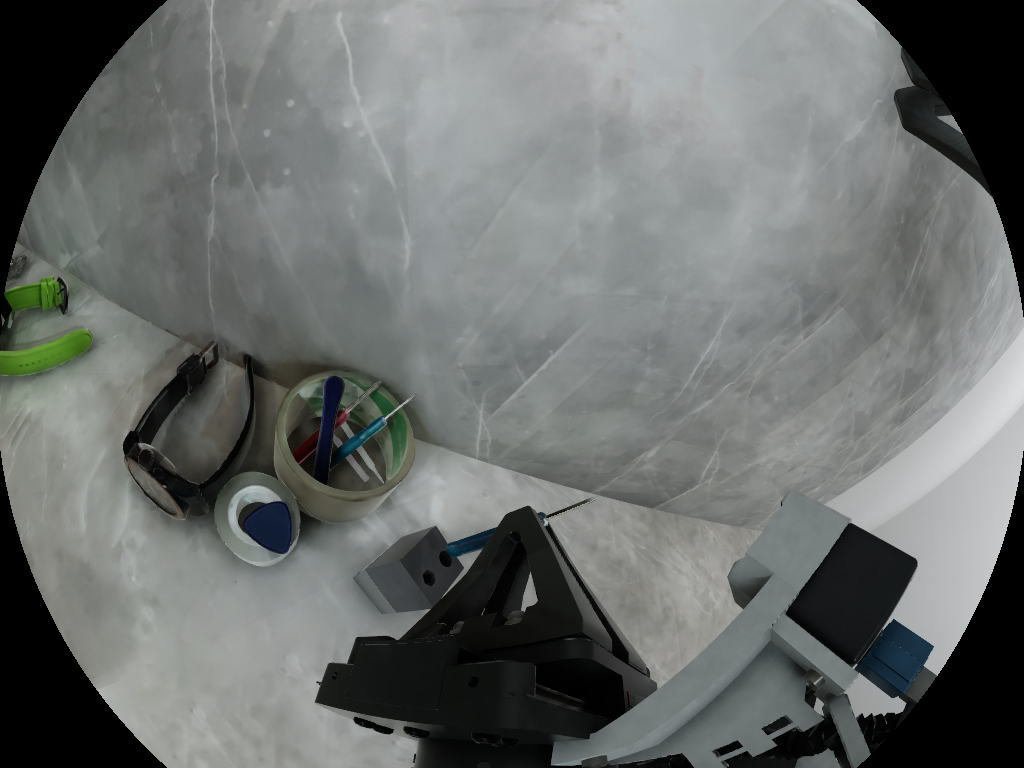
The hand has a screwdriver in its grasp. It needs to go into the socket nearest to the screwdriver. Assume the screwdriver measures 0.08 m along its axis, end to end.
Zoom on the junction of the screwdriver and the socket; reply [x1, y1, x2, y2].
[410, 500, 510, 600]
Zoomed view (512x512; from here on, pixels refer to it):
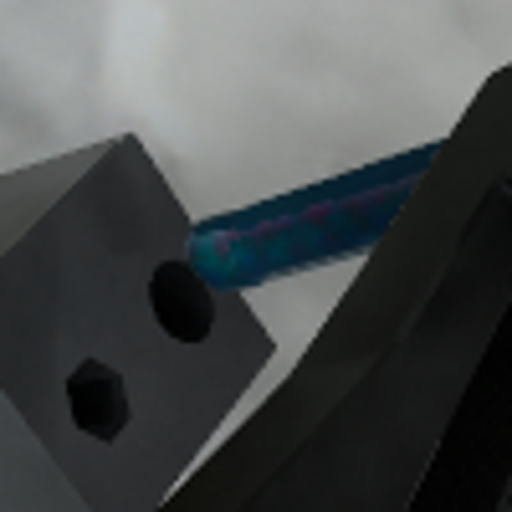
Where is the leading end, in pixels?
(201, 259)
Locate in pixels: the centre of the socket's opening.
(182, 302)
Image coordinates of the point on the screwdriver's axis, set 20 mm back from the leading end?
(364, 209)
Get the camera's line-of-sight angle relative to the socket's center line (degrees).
48 degrees
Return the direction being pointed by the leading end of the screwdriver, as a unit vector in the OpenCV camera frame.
[-0.84, 0.46, 0.30]
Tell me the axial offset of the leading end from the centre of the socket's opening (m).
0.0073 m
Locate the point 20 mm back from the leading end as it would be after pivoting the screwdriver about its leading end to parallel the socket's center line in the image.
(357, 213)
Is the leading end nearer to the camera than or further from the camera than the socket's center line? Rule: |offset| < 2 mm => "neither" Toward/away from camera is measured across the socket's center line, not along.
nearer
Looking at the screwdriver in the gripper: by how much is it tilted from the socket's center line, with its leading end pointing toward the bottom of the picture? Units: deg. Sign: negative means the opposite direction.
1
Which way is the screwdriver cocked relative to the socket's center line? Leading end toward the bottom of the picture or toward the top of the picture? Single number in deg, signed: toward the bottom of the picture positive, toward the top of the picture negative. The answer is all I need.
1
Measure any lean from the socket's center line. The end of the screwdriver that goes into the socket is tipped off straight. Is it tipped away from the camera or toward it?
toward
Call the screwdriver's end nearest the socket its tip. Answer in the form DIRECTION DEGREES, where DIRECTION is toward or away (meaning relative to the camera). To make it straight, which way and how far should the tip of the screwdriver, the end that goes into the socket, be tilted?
away 4
